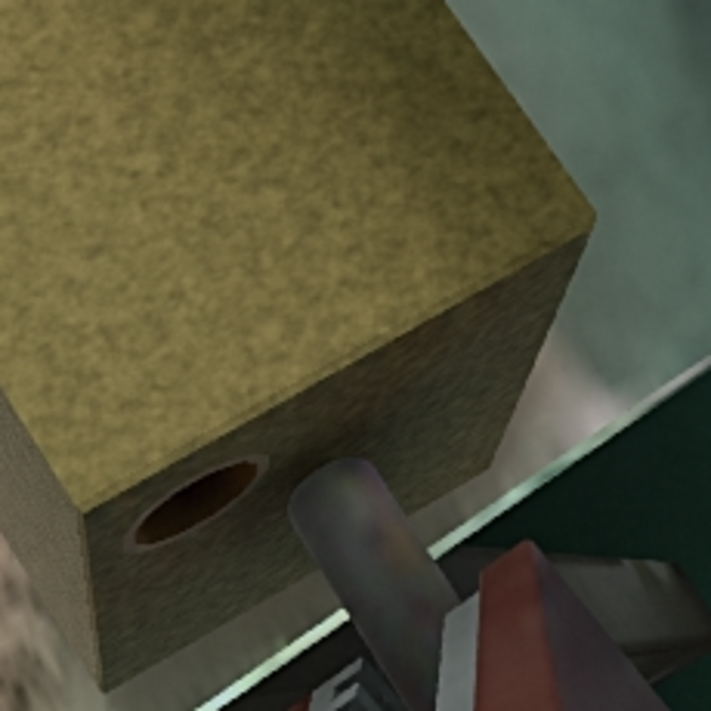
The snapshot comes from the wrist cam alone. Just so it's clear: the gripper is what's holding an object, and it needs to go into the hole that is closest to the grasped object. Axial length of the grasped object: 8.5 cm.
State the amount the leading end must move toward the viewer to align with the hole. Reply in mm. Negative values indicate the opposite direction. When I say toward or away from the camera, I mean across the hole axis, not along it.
7
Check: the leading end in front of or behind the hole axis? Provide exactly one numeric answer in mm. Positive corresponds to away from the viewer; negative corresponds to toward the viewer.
7
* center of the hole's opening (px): (196, 503)
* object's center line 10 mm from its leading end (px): (403, 599)
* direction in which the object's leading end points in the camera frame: [-0.55, -0.81, 0.19]
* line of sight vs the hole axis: 74.0°
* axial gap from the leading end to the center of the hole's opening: 1 mm
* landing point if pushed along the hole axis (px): (311, 464)
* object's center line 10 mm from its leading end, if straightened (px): (401, 600)
